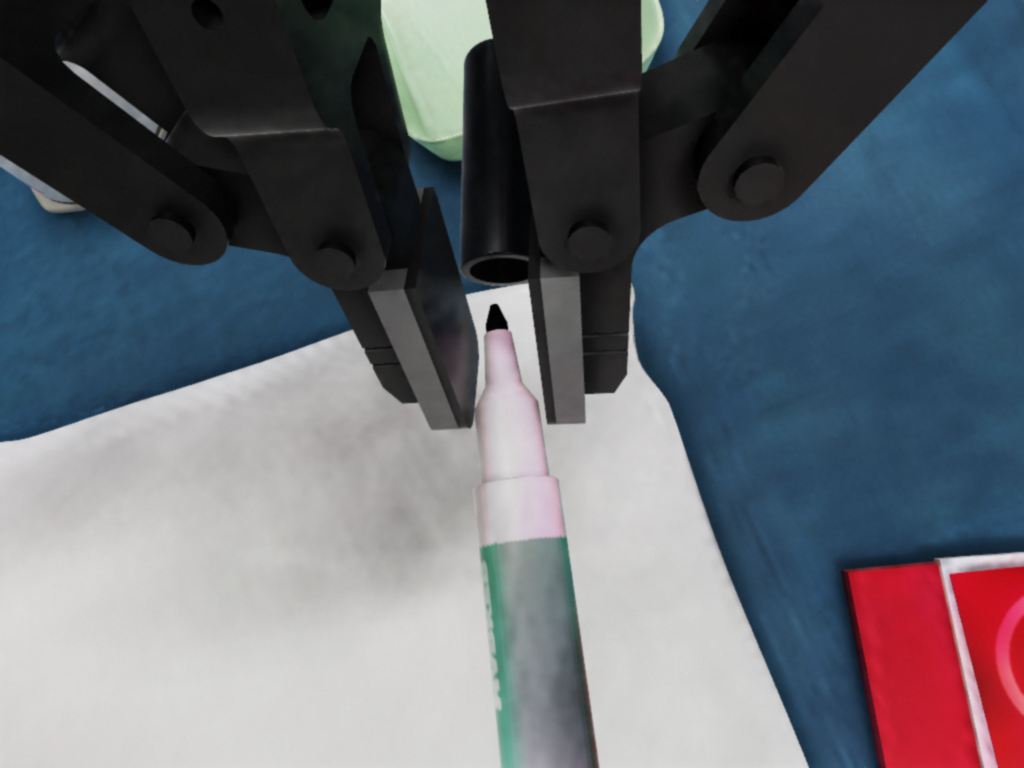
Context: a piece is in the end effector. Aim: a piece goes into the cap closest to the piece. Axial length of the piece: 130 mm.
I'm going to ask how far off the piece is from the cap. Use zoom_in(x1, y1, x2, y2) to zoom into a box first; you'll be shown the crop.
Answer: zoom_in(350, 160, 630, 440)
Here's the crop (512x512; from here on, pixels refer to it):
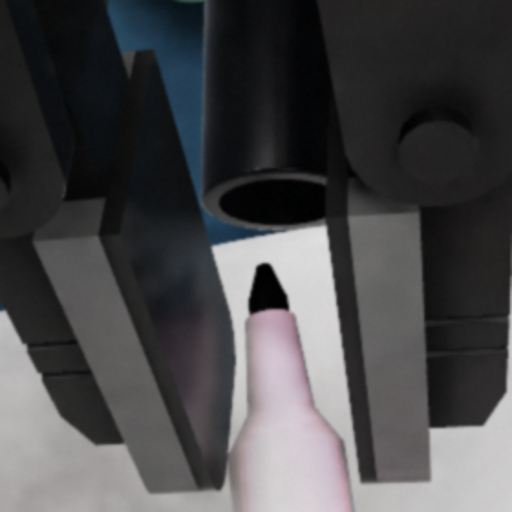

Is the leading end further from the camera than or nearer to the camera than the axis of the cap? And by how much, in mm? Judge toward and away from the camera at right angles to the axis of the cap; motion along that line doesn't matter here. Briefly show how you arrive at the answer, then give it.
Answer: Leading end at [263, 266], cap at [281, 203]
Gap along the axis ≈ 4.5 mm
Pushed straight in, it lands at [263, 225]
Its miss has a component of 21.6 px further from the camera
Scale that way ≈ 3.55 px/mm
Offset = 21.6 / 3.55 = 6.1 mm
So: 6.1 mm further

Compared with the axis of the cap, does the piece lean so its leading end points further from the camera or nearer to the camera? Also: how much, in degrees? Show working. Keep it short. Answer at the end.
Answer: If it were straight, the piece would be seen about 72° from end-on
It's seen about 65° from end-on
Its rear end leans 72 - 65 = 7° nearer to the camera, so its leading end points further from the camera
So: 7° further

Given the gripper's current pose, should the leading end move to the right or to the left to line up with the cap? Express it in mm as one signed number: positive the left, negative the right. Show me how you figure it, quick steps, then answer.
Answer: Leading end at [263, 266], cap at [281, 203]
Gap along the axis ≈ 4.5 mm
Pushed straight in, it lands at [263, 225]
Its miss has a component of 18.2 px to the left
Scale that way ≈ 9.83 px/mm
Offset = 18.2 / 9.83 = 1.9 mm
So: -1.9

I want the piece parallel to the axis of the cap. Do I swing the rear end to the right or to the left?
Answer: left

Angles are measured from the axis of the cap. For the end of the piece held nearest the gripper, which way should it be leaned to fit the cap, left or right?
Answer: left
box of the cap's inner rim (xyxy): [218, 178, 343, 225]
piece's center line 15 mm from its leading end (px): [280, 402]
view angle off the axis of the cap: 69°
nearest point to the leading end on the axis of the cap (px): [281, 246]
